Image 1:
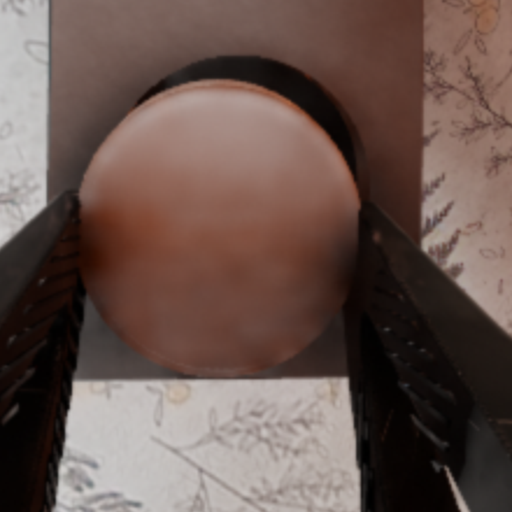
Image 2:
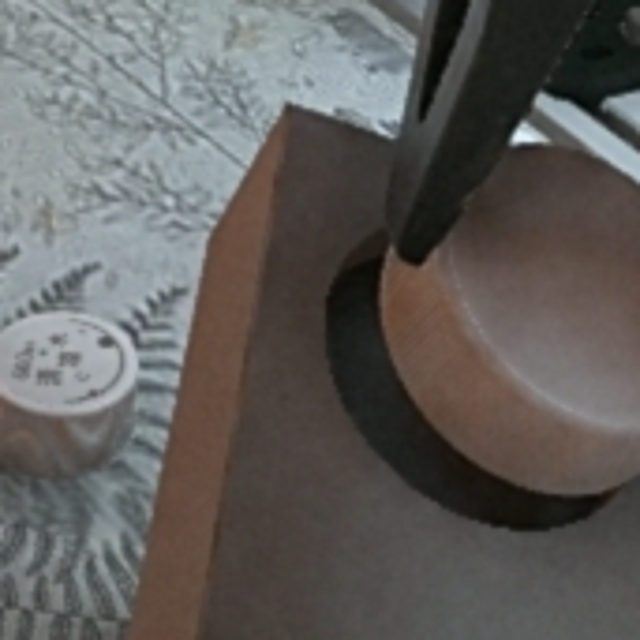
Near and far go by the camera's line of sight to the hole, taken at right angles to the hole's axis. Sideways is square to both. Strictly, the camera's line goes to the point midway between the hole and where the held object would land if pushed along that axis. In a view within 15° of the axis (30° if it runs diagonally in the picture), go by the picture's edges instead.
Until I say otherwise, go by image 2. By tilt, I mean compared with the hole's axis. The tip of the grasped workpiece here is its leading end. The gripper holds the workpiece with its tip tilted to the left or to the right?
The tip is tilted to the left.
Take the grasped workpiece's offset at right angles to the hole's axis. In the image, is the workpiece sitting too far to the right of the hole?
Yes
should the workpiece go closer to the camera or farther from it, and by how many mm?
closer to the camera, 3.8 mm
